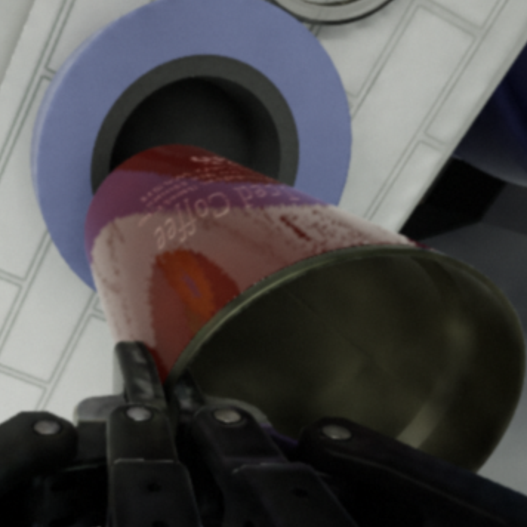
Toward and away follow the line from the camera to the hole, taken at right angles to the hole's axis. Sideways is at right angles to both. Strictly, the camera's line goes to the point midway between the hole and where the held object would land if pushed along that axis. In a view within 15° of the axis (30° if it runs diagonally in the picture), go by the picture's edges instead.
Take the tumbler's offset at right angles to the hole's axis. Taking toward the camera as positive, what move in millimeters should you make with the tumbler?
-2.5 mm
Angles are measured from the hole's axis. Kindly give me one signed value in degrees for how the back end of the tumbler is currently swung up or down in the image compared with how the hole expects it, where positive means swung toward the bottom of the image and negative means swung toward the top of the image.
+5°
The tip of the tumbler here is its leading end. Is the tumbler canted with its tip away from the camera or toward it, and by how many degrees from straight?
Tip toward the camera, 6°
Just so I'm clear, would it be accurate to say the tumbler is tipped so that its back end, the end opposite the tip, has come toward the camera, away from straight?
No
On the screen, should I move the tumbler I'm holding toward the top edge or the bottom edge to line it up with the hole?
top
